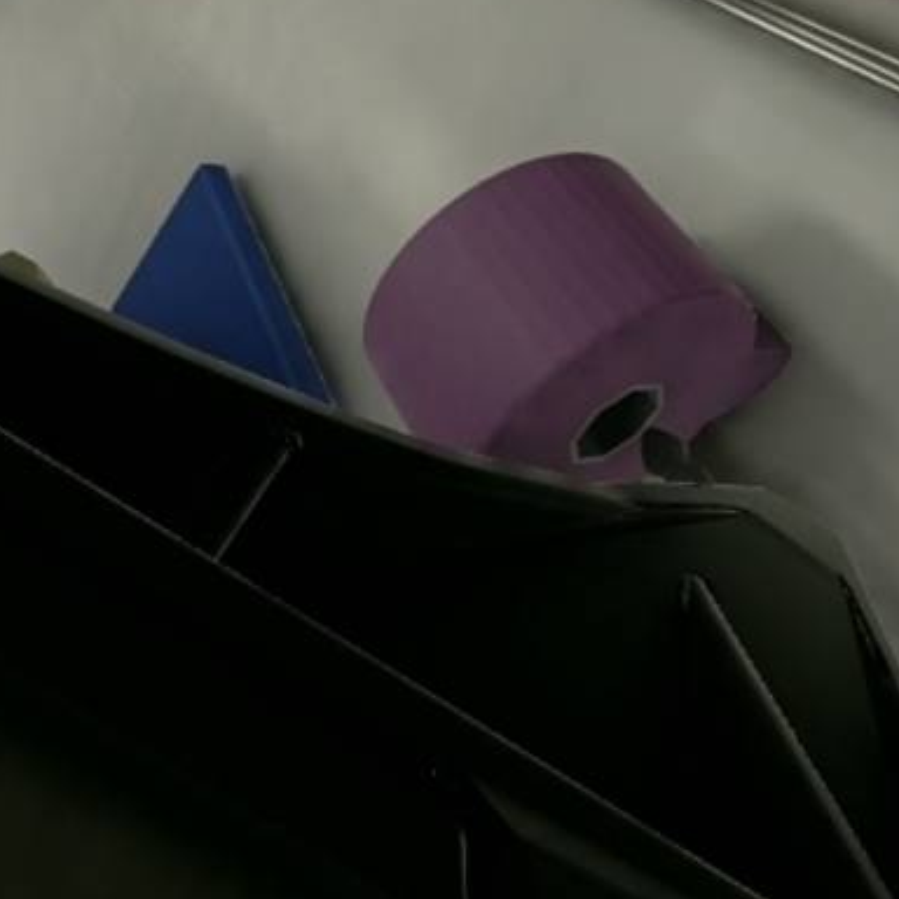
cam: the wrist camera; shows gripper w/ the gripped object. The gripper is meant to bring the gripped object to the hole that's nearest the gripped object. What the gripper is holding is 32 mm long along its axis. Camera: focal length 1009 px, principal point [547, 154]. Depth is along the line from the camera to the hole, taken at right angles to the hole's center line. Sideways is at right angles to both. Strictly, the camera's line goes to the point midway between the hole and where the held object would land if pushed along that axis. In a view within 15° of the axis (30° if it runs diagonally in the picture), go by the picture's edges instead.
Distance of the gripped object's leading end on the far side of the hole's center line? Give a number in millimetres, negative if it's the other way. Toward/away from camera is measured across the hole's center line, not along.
3.5
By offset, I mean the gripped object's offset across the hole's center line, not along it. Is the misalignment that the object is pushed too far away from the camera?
Yes
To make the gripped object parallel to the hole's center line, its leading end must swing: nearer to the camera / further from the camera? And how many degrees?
Nearer, 1°
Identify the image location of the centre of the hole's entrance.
[618, 424]
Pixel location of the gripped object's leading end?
[646, 431]
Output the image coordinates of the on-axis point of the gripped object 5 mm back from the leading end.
[669, 461]
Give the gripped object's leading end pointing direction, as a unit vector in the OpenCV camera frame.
[-0.51, -0.61, 0.61]
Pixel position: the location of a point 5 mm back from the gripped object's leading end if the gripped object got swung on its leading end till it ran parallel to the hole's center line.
[669, 461]
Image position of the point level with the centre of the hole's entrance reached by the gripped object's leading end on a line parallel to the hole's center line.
[638, 420]
